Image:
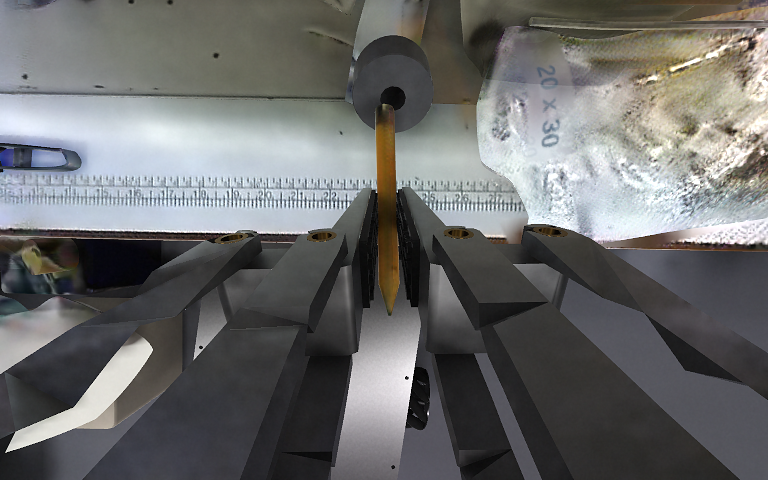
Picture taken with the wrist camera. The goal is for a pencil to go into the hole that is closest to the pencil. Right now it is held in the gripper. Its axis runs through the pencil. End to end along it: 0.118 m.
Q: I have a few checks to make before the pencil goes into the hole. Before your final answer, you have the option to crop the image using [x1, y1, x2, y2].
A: [340, 70, 440, 170]
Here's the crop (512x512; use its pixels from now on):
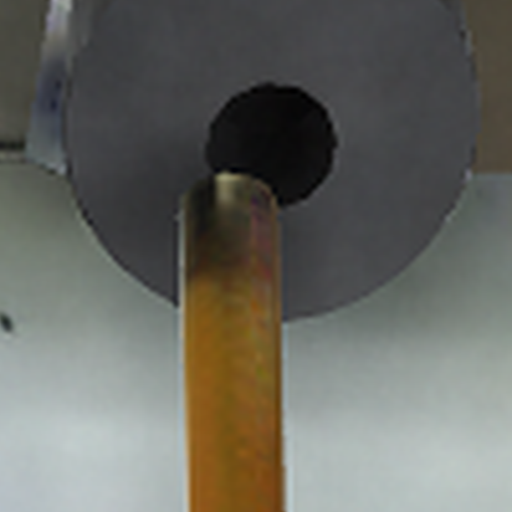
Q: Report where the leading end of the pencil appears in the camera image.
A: [228, 201]
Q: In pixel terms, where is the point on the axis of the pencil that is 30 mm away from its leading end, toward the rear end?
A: [234, 431]
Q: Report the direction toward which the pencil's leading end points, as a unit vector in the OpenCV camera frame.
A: [-0.02, -0.97, 0.23]
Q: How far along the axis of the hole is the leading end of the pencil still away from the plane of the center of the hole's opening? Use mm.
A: 8.7 mm
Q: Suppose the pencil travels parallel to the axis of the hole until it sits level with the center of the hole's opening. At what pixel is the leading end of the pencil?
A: [226, 156]
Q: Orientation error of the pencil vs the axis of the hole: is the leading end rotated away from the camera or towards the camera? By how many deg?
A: Towards, 15.5°
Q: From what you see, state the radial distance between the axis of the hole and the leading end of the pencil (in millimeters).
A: 5.4 mm
